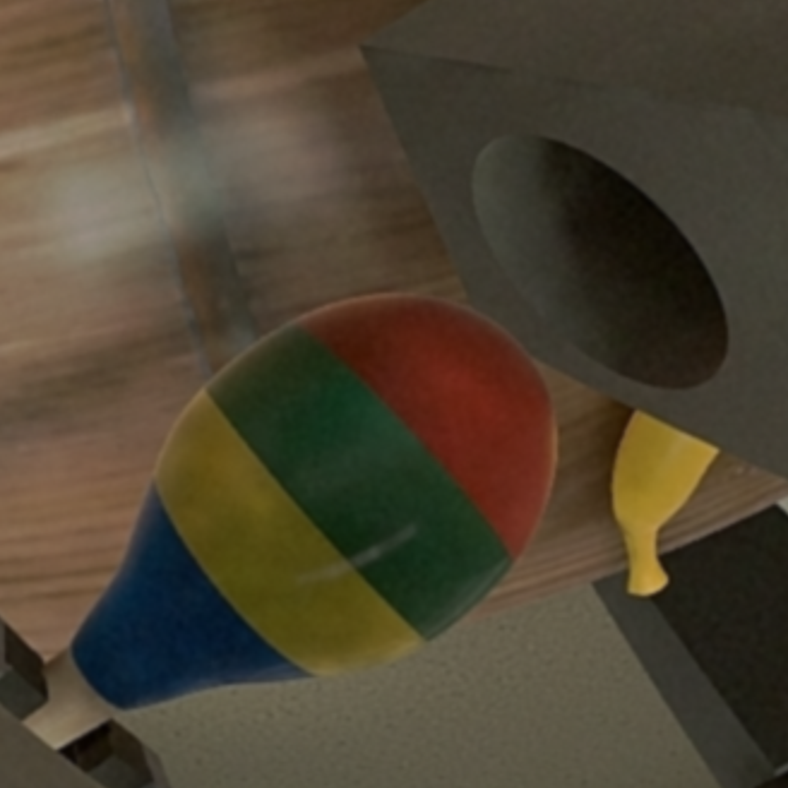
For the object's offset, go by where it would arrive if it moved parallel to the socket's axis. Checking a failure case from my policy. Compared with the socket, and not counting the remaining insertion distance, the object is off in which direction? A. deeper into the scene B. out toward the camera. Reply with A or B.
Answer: A
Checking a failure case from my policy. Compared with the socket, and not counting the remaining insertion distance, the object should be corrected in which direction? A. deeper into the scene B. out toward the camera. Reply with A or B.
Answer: B
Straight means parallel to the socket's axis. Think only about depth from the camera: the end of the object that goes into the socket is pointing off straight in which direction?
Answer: Toward the camera
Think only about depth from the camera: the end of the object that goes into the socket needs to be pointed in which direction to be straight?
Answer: Away from the camera
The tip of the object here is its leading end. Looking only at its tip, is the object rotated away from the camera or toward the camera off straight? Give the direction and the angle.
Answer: Toward the camera, 5°
